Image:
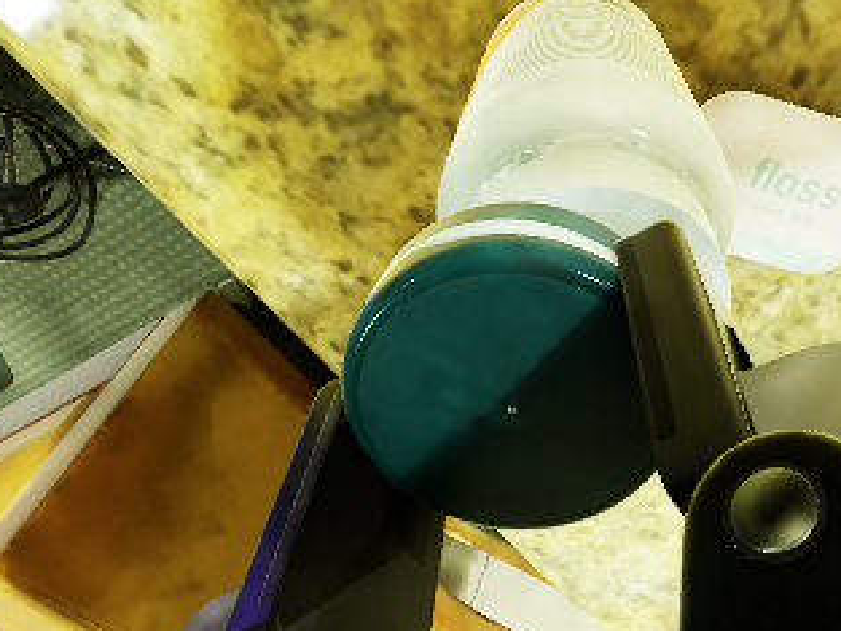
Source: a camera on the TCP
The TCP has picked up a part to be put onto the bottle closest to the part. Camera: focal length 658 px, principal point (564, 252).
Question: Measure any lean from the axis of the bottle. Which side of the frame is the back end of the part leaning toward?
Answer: Left
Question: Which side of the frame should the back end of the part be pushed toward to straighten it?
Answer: Right
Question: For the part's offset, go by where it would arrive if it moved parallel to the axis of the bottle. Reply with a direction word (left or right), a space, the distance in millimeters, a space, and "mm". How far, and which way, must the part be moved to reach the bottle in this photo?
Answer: right 9.4 mm
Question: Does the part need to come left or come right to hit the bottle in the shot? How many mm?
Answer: Right, 9.4 mm
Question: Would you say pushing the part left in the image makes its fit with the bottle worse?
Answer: Yes
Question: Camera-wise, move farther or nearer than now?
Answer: Nearer
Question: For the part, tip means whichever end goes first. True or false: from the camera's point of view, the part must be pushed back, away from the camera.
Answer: False
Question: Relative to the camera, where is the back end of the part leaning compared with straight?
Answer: Toward the camera
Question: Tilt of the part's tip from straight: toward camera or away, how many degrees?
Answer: Away, 7°
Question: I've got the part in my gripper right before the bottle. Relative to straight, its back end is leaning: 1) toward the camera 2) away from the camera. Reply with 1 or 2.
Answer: 1
